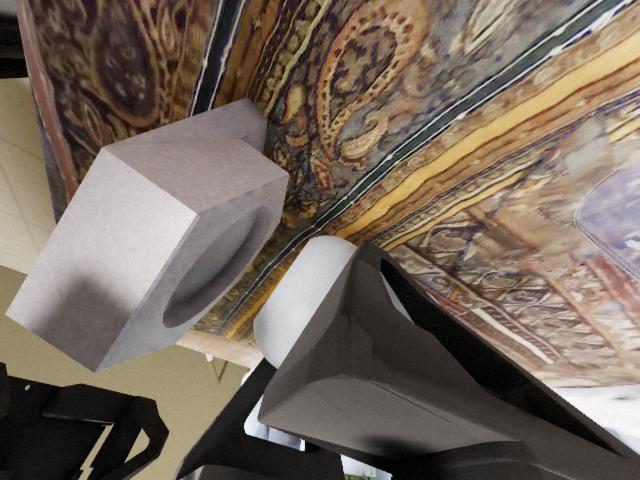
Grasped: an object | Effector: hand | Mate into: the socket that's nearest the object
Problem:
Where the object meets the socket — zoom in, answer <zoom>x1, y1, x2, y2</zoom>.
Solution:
<zoom>40, 80, 340, 380</zoom>
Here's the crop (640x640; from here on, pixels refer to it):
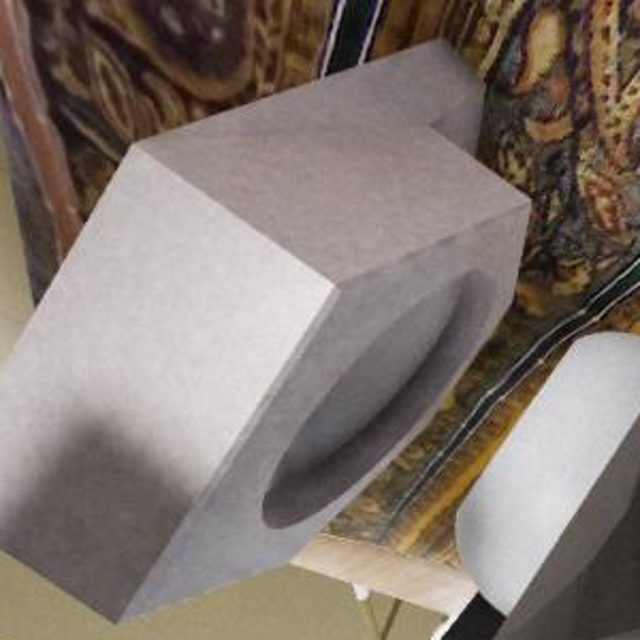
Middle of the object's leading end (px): (519, 420)
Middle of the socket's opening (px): (406, 390)
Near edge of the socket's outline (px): (350, 365)
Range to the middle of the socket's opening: 10.1 cm
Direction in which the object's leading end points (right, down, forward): [-0.82, -0.57, -0.04]
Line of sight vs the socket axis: 75°
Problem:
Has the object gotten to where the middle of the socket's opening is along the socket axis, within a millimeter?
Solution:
No
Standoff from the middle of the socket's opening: 24.4 mm
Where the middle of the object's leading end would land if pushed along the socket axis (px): (435, 361)
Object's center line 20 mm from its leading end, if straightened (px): (587, 468)
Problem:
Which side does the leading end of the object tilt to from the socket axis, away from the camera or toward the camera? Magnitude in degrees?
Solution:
0°
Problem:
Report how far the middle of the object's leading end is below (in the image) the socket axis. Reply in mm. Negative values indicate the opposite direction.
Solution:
-9.0
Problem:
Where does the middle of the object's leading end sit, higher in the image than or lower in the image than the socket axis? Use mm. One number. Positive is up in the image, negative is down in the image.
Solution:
9.0
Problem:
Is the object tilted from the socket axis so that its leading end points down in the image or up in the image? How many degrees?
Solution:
Down, 1°
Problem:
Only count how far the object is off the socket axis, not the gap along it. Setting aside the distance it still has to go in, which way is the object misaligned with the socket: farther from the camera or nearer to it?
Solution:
Farther
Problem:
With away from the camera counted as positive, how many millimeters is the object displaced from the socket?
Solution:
3.8 mm
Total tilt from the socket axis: 1°
